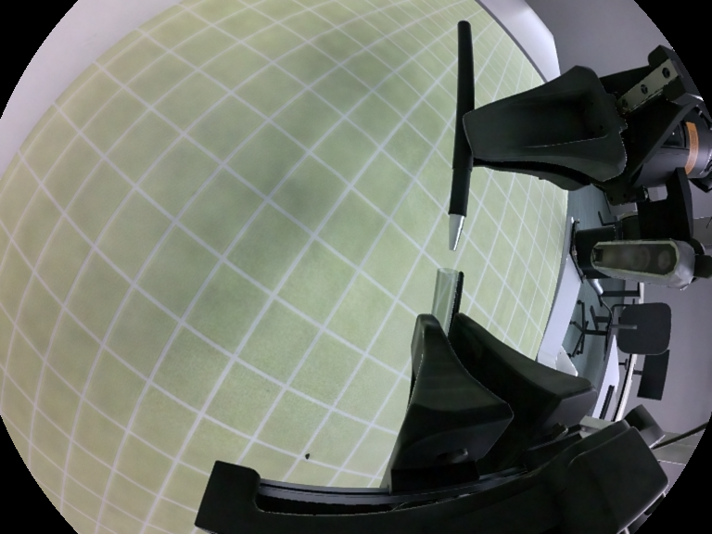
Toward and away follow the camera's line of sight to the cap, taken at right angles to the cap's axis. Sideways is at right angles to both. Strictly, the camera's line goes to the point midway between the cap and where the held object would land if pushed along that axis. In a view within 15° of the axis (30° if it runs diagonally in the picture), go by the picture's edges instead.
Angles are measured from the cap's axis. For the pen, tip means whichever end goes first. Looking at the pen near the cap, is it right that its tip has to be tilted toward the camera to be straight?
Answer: No

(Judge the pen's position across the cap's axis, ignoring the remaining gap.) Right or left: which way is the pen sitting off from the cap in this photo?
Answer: right

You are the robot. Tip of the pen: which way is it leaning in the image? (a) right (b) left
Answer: b
